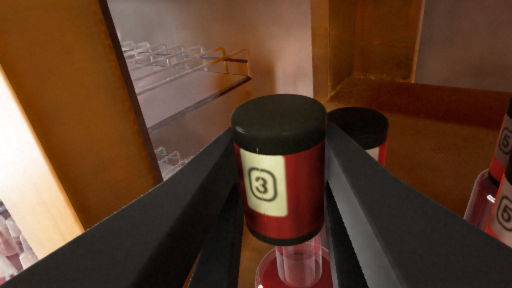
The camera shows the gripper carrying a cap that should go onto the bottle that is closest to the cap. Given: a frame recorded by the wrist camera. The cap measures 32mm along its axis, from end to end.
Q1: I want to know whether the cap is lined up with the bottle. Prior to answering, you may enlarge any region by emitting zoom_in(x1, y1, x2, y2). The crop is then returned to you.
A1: zoom_in(190, 18, 460, 288)
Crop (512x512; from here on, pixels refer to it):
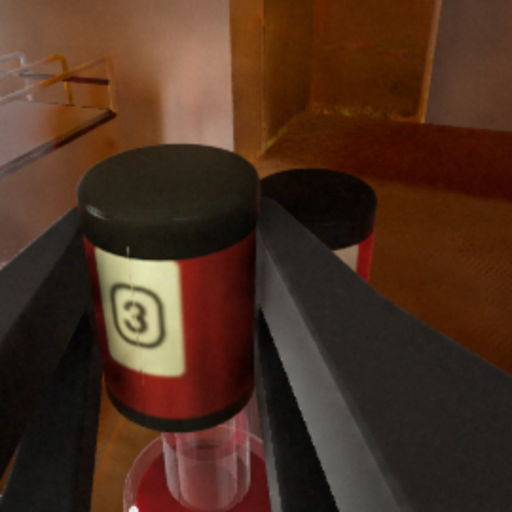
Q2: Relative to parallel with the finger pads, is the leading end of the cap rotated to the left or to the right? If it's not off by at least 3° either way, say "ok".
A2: ok
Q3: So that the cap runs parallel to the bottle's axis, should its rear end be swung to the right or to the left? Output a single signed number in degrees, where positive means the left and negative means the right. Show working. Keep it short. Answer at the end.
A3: Leading end at (179, 376)
30 mm back along its center line: (167, 187)
If it were straight, that would be at (164, 189)
The difference has a component of 3.0 px to the right
At about 8.29 px/mm, that's 3.0 / 8.29 = 0.4 mm
Its rear end leans asin(0.4 / 30) = 1° that way, so its leading end points to the left
Answer: 1
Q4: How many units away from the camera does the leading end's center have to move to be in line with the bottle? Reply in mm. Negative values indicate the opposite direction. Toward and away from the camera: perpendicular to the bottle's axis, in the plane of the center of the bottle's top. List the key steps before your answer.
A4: Leading end at (179, 376), bottle at (204, 425)
Gap along the axis ≈ 8.7 mm
Pushed straight on, it lands at (183, 418)
Its miss has a component of 7.5 px further from the camera
Scale that way ≈ 5.06 px/mm
Offset = 7.5 / 5.06 = 1.5 mm
Answer: -1.5
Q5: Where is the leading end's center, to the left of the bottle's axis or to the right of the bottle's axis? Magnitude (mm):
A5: Left, 3.2 mm
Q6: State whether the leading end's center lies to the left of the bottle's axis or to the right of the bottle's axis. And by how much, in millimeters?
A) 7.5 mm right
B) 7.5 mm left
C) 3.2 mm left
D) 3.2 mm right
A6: C
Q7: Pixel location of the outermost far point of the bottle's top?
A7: (201, 393)
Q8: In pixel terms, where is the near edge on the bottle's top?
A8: (207, 461)
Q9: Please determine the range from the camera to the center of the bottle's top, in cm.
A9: 9.8 cm
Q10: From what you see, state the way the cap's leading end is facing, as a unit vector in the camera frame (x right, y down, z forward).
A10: [0.09, 0.87, 0.49]
